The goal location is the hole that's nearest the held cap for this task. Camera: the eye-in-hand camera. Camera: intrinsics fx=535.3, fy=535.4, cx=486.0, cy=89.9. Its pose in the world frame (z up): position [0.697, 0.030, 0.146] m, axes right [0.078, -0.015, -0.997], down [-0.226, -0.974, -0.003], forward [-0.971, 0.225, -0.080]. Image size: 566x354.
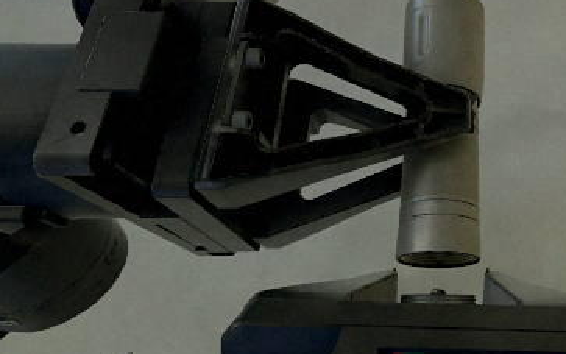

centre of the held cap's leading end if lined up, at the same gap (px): (438, 284)
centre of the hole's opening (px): (438, 260)
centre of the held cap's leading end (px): (438, 288)
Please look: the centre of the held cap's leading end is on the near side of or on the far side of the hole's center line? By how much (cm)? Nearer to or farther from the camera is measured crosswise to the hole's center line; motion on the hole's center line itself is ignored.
Can't tell exactly from this view: probably between 0.5 cm to the far side and 1.5 cm to the far side. I'd look again from closer, or from another side.
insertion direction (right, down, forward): [-0.01, -0.87, 0.49]
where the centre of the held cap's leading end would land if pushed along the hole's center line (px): (439, 264)
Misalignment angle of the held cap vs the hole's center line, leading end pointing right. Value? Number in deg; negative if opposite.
1
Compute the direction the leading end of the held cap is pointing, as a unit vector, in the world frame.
[-0.15, 0.99, -0.03]
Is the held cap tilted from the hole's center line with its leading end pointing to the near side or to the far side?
near side
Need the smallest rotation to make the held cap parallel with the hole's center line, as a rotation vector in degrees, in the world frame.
[1, 0, 7]
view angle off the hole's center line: 79°
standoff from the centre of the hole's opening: 0.7 cm
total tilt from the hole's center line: 7°
